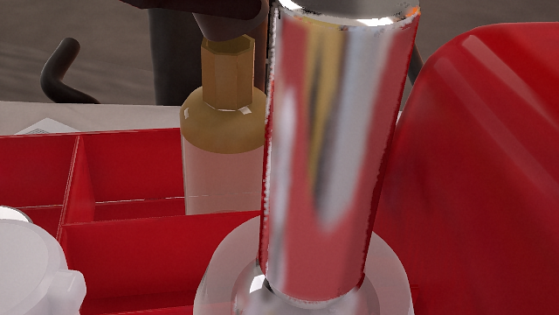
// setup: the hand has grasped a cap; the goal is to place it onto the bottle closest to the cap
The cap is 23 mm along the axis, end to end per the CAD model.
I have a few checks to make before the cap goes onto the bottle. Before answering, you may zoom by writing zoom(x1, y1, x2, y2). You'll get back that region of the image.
zoom(160, 0, 280, 120)
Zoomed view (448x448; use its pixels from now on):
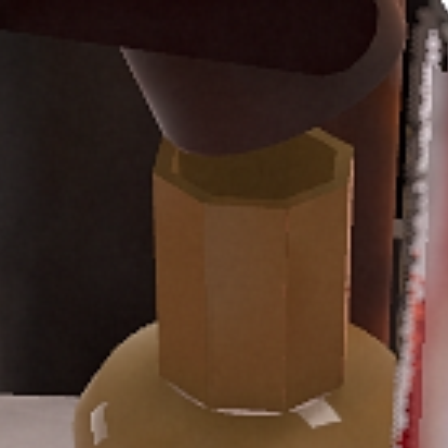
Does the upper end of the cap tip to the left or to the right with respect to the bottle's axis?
Left
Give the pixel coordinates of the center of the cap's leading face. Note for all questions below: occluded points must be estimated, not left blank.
[287, 85]
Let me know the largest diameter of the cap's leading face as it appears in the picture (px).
266 px
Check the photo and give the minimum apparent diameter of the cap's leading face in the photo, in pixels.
107 px
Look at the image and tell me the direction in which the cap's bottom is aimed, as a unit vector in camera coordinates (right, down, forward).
[0.35, 0.72, 0.60]
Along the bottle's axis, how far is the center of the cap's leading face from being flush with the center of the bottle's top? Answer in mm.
6.7 mm
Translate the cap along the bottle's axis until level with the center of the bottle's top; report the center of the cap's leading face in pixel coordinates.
[287, 159]
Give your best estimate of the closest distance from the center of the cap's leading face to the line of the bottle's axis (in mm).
2.8 mm
